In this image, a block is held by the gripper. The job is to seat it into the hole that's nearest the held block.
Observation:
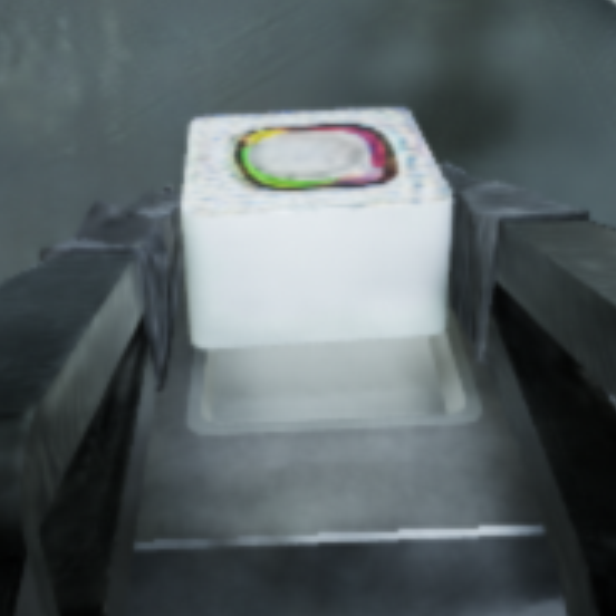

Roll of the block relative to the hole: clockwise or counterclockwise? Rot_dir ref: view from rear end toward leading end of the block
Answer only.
Counterclockwise
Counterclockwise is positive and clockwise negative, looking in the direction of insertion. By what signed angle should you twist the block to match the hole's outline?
-2°
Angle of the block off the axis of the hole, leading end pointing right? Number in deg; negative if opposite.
0
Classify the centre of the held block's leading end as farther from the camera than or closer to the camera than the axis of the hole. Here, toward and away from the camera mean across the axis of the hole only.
Farther
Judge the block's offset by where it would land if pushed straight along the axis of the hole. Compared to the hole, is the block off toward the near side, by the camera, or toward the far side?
Toward the far side, 1.6 mm.
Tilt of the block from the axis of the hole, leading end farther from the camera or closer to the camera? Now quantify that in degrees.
Closer, 1°
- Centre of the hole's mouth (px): (326, 336)
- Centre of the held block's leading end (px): (310, 276)
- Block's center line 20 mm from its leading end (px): (308, 164)
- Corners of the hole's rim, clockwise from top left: (211, 274), (426, 266), (471, 413), (200, 424)
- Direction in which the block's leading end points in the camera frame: [0.02, 0.92, 0.39]
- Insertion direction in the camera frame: [0.03, 0.91, 0.41]
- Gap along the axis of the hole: 10.7 mm
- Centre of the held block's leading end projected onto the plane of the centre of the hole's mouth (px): (310, 330)
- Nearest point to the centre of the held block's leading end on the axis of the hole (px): (326, 281)
